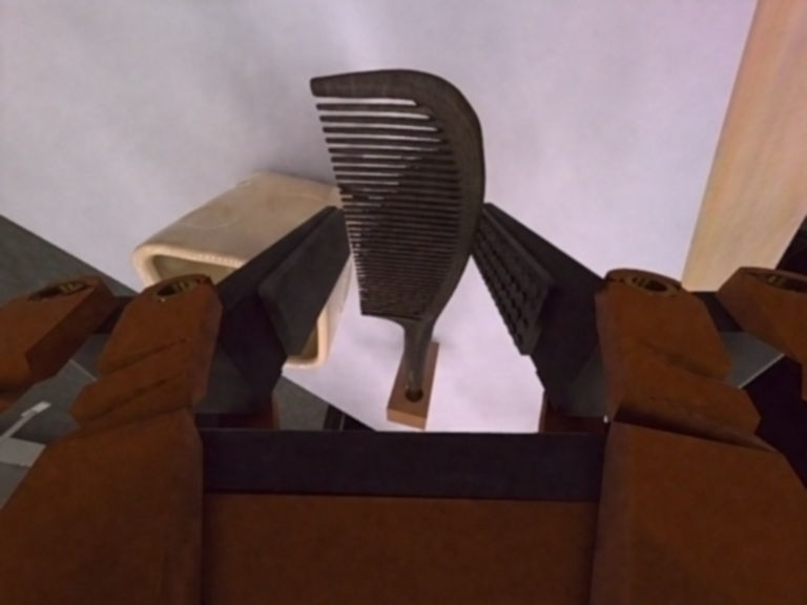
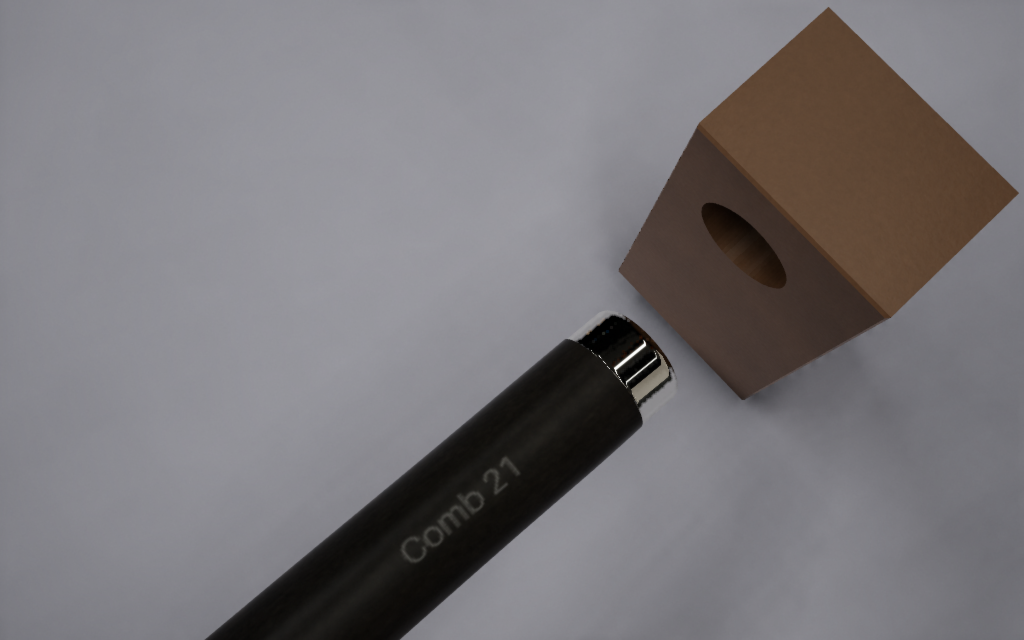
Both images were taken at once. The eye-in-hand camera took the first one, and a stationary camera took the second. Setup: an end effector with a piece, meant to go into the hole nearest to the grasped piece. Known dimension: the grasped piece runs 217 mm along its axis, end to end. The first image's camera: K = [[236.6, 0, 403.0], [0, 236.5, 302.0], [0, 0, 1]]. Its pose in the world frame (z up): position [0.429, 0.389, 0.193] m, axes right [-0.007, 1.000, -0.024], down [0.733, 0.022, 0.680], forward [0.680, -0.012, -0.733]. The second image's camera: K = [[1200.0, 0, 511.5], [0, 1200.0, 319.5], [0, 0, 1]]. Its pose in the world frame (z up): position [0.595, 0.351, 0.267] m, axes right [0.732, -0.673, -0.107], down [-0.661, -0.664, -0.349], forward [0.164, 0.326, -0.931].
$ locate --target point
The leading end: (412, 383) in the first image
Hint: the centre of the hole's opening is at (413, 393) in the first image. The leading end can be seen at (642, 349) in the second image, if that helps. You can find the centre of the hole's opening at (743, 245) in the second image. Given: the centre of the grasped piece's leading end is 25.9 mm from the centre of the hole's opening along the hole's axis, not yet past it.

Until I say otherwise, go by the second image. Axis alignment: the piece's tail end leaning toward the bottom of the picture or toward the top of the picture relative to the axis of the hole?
Up
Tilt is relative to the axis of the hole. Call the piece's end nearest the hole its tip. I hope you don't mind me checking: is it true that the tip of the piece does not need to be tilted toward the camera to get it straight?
No
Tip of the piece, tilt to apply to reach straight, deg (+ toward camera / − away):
7.0°
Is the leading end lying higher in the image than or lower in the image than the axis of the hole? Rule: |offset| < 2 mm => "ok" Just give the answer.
ok
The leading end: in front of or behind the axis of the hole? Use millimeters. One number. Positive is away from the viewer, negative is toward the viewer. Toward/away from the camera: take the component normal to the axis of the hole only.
-3.1
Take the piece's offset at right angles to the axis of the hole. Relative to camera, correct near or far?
Far
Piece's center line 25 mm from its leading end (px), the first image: (414, 372)
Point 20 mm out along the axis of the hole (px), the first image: (414, 383)
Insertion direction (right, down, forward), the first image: [-0.01, 0.73, 0.68]
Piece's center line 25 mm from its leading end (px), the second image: (530, 445)
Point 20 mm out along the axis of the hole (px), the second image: (659, 323)
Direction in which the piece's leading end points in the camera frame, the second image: [0.75, -0.61, 0.28]
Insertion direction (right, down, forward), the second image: [0.73, -0.66, 0.16]
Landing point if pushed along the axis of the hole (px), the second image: (752, 247)
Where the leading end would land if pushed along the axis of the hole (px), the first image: (412, 395)
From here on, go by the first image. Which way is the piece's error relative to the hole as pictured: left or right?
Left
